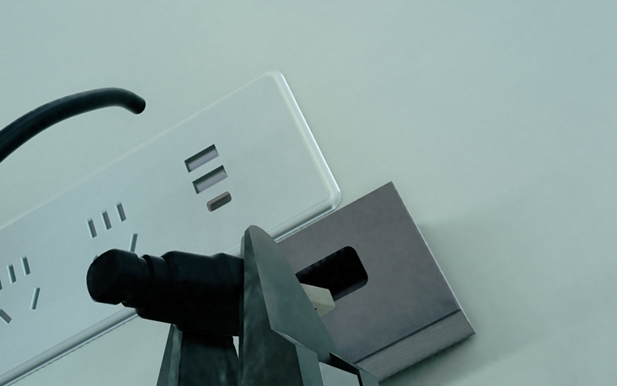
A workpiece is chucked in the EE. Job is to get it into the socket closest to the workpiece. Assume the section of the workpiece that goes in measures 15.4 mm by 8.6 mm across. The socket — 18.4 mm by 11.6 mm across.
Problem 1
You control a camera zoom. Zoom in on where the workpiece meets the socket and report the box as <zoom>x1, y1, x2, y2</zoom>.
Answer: <zoom>100, 16, 470, 386</zoom>
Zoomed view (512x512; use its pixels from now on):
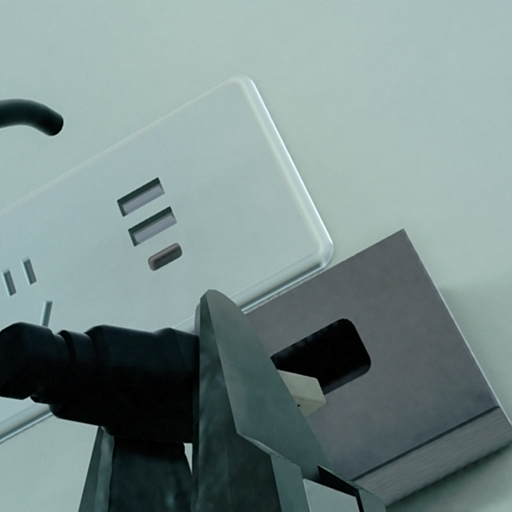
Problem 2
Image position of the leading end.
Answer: (293, 408)
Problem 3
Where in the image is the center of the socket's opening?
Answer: (318, 364)
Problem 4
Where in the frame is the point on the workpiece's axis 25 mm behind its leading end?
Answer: (181, 389)
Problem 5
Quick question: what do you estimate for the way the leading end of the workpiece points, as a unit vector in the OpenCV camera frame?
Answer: [0.61, 0.24, 0.76]
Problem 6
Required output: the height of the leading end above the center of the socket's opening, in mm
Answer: 26.5 mm
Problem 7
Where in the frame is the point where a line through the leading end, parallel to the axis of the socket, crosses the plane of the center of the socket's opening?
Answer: (337, 433)
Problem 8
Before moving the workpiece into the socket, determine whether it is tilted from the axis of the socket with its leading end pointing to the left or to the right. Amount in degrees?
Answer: Right, 20°
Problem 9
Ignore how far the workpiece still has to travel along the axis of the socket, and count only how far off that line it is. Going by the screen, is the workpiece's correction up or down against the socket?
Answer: The correction is up on the screen.
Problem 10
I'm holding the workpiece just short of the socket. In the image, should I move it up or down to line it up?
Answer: up
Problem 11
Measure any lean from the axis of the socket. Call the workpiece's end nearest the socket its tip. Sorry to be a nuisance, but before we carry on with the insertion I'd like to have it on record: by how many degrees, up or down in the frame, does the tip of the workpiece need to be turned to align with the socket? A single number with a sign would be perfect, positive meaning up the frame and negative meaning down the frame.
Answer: -2°
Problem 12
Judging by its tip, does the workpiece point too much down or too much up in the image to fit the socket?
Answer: up
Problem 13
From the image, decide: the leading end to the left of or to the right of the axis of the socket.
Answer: Right
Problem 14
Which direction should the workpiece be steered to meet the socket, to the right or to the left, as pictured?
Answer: It should be steered to the left.
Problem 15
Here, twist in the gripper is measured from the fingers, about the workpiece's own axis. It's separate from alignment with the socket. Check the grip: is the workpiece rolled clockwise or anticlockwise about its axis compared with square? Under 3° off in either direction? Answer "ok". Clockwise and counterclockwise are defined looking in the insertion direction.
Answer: ok
